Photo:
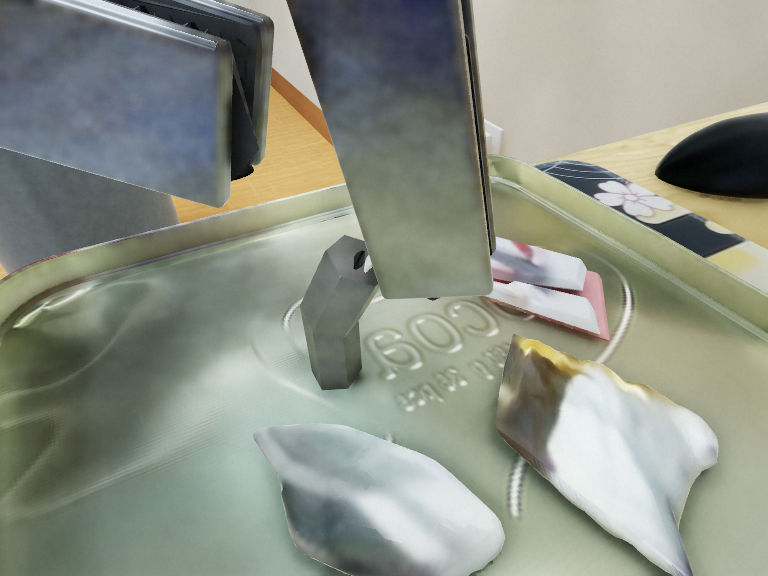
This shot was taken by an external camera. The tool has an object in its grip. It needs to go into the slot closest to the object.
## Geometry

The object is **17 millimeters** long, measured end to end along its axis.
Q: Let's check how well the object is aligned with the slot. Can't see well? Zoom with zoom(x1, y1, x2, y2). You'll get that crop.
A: zoom(310, 220, 410, 320)
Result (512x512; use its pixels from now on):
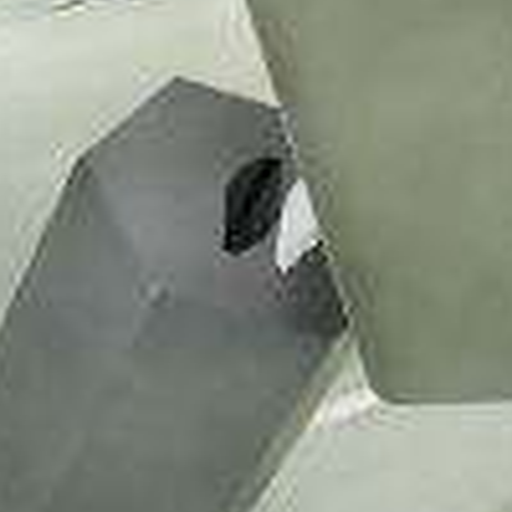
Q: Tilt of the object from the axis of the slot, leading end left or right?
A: left
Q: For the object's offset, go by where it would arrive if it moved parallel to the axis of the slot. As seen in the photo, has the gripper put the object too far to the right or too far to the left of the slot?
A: It has put it too far to the right.
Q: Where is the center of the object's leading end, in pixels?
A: (290, 229)
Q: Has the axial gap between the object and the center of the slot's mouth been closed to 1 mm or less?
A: yes
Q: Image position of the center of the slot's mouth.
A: (252, 203)
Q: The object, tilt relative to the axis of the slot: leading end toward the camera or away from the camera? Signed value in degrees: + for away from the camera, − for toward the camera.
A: 4.7
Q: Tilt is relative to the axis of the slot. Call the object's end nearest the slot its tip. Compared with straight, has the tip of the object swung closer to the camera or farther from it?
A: farther
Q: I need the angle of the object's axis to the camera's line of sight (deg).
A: 44.6
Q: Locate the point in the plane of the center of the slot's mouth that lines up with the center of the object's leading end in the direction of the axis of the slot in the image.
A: (285, 237)
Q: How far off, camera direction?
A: 1 mm too close to the camera.
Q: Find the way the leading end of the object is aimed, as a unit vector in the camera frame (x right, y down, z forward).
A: [-0.51, 0.47, 0.72]
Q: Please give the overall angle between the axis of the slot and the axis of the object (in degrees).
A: 10.5
